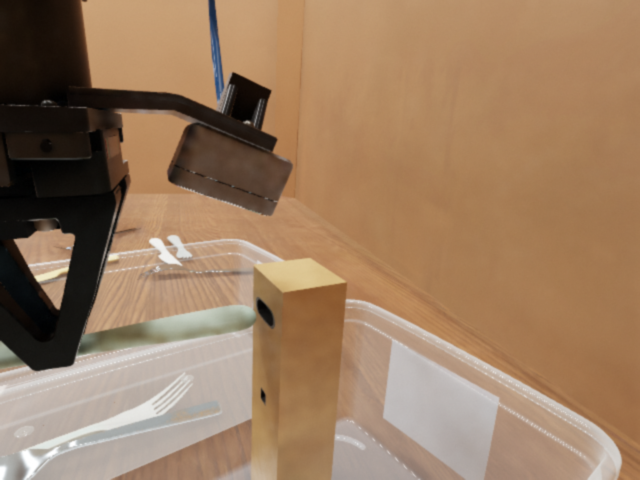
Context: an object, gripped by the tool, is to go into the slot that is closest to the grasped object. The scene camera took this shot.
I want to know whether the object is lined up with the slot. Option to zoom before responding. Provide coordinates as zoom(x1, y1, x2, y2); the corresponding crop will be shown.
zoom(70, 210, 320, 460)
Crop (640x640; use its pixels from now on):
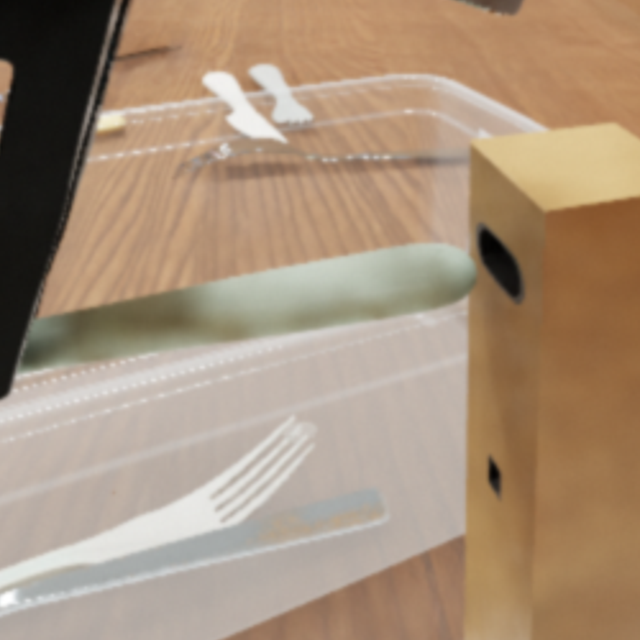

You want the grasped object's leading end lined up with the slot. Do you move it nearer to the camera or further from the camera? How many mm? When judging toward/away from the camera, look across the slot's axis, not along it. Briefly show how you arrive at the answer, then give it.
Leading end at (473, 266), slot at (498, 261)
Gap along the axis ≈ 3.0 mm
Pushed straight in, it lands at (487, 264)
Its miss has a component of 11.9 px further from the camera
Scale that way ≈ 1.59 px/mm
Offset = 11.9 / 1.59 = 7.5 mm
Answer: 7.5 mm nearer
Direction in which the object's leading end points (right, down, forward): [0.87, -0.08, 0.49]
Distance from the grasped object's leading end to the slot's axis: 7.5 mm
